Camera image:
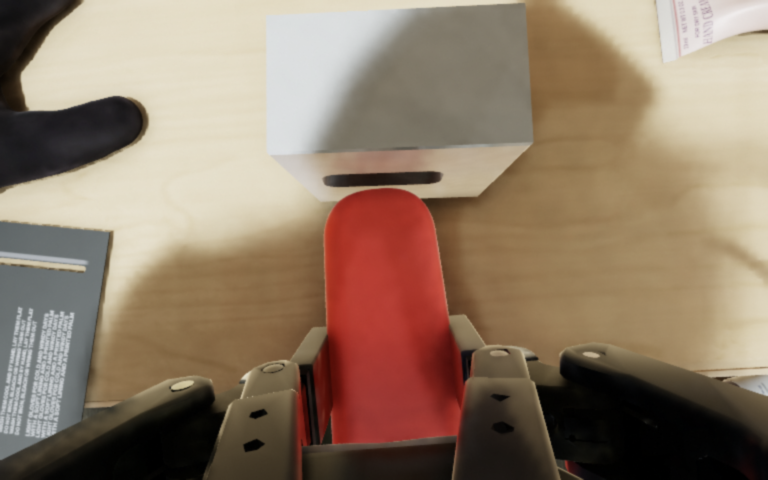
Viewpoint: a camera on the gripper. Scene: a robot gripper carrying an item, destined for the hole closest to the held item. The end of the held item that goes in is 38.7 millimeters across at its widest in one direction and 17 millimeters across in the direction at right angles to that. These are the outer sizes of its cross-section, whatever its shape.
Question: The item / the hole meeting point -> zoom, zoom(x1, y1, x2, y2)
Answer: zoom(220, 80, 620, 480)
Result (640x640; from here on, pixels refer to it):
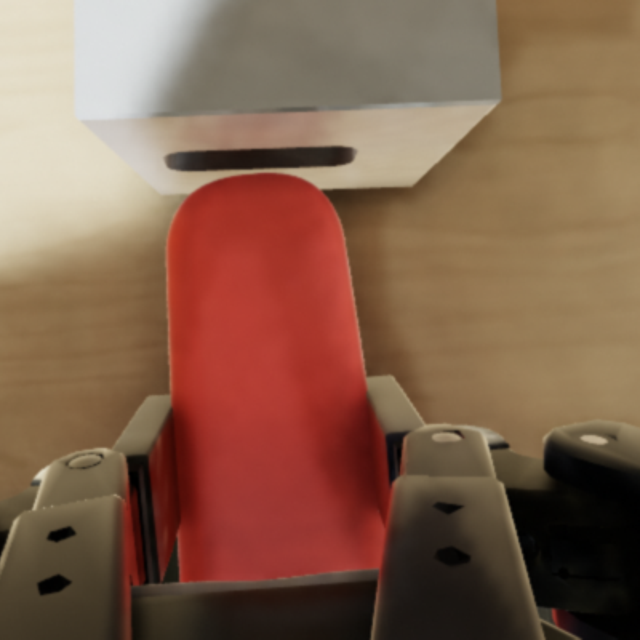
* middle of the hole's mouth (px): [259, 159]
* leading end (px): [248, 178]
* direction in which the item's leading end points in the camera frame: [-0.10, -0.99, 0.08]
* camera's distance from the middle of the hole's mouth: 13.4 cm
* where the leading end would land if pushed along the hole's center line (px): [248, 162]
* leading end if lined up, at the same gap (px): [259, 176]

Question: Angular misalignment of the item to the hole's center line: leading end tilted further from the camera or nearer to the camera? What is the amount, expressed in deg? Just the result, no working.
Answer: 0 degrees

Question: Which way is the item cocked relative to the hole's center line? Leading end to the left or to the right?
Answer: left

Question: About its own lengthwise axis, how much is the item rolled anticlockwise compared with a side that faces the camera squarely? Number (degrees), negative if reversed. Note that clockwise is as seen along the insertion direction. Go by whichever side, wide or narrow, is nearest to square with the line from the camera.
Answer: 3

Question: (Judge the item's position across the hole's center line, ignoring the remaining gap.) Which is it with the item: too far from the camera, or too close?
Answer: Too far from the camera, 2.4 mm.

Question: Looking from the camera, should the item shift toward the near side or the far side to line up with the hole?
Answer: Near side

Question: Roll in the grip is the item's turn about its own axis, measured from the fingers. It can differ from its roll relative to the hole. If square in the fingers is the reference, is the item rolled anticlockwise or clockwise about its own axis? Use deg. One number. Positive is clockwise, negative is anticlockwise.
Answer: -1
